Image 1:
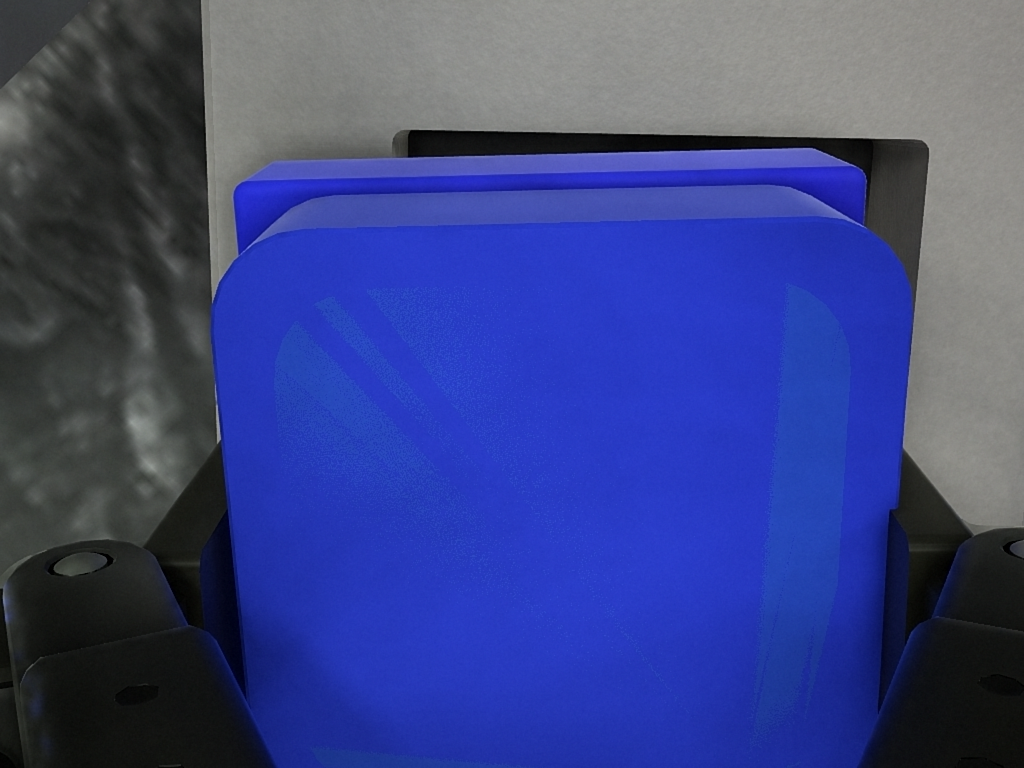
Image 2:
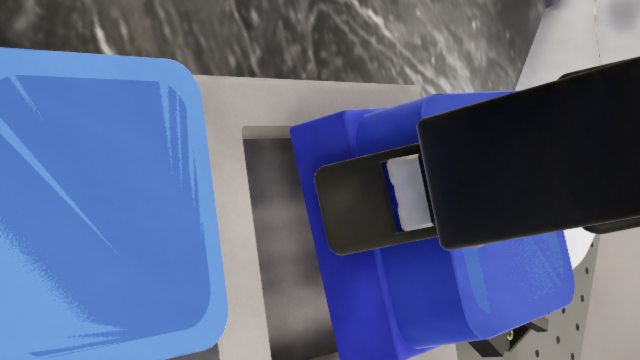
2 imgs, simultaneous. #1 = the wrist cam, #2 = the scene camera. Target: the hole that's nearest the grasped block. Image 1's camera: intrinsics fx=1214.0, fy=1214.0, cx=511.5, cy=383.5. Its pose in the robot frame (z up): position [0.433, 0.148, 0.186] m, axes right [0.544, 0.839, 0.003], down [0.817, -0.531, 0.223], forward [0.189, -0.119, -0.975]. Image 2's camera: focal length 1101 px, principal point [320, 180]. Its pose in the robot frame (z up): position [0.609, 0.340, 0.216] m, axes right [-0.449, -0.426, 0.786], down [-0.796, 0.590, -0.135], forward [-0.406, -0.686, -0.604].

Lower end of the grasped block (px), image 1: [547, 418]
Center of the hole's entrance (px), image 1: [649, 396]
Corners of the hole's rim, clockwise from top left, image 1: [392, 129], [930, 139], [883, 639], [393, 631]
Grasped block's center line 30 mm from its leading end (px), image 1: [559, 517]
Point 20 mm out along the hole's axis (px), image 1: [670, 438]
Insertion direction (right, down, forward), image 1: [0.00, -0.22, 0.97]
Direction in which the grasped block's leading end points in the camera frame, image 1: [-0.01, -0.29, 0.96]
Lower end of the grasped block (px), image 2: [384, 232]
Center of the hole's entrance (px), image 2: [335, 243]
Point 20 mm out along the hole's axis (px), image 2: [396, 236]
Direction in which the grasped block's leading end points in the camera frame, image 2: [-0.77, 0.21, 0.61]
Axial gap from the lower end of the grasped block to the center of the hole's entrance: 7.3 mm
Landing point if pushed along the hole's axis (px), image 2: [362, 235]
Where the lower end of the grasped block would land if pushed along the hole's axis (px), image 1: [545, 404]
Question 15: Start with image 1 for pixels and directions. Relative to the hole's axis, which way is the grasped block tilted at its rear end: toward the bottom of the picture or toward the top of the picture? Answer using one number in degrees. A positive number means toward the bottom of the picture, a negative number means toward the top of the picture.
4
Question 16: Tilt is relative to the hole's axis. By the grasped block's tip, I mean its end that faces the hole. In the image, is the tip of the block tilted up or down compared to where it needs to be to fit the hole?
up
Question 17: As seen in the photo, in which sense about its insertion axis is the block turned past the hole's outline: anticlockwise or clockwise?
anticlockwise
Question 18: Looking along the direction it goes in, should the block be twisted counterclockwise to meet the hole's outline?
No.
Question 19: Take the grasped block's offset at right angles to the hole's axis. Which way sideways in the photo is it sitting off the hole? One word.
left
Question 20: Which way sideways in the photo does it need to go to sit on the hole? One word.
right
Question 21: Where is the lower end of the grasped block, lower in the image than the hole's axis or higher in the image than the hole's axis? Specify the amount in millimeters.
Lower, 1.0 mm
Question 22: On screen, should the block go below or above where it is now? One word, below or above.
above
